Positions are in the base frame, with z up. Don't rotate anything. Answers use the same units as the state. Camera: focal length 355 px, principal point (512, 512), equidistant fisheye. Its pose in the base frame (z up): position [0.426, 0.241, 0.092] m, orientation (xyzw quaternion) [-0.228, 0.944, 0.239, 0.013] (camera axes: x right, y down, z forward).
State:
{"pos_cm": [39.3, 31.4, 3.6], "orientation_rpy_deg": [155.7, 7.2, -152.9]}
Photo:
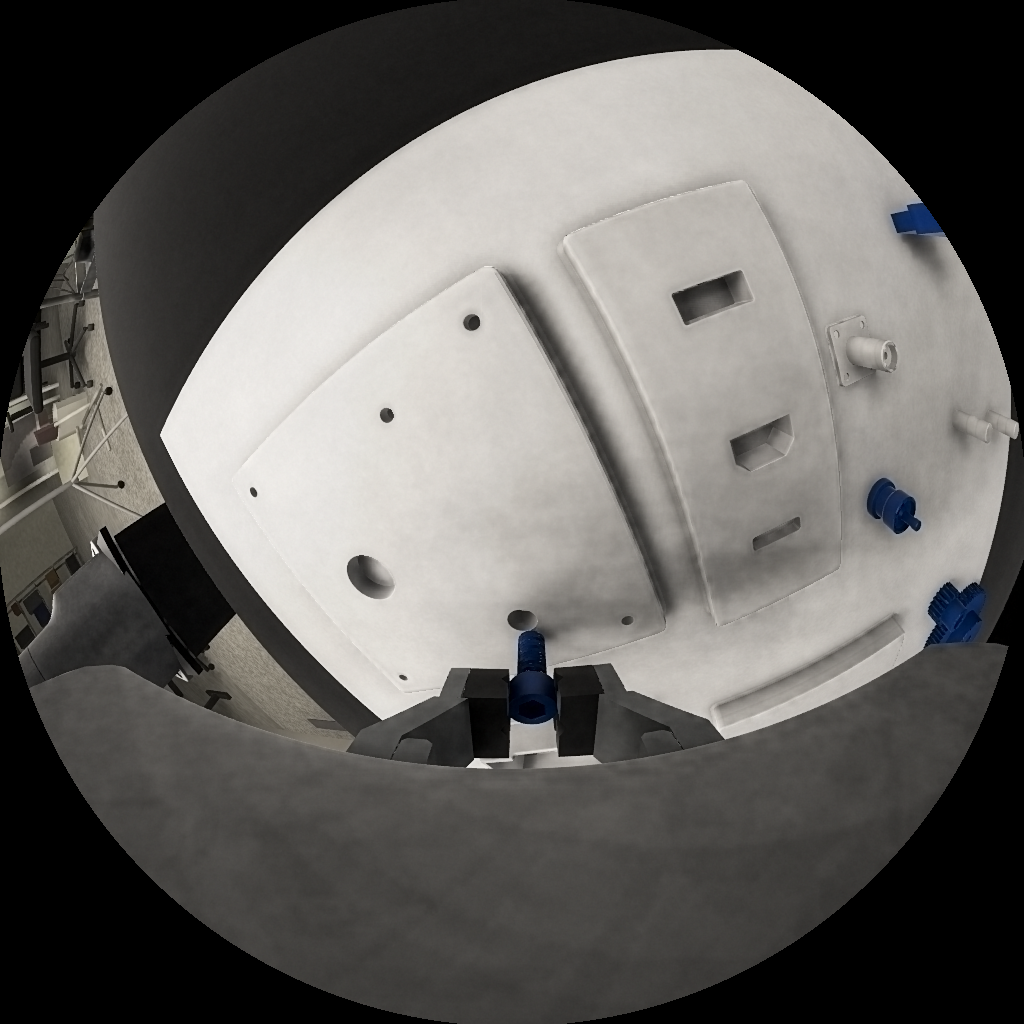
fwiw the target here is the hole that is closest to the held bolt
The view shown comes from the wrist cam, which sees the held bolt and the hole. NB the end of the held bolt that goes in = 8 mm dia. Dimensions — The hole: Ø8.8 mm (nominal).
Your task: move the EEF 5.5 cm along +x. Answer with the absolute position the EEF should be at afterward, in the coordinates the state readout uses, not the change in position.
[44.8, 31.4, 3.6]
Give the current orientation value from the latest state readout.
[155.7, 7.2, -152.9]
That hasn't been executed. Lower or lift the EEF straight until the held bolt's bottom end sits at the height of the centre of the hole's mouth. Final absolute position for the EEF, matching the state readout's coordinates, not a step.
[39.3, 31.4, 3.3]
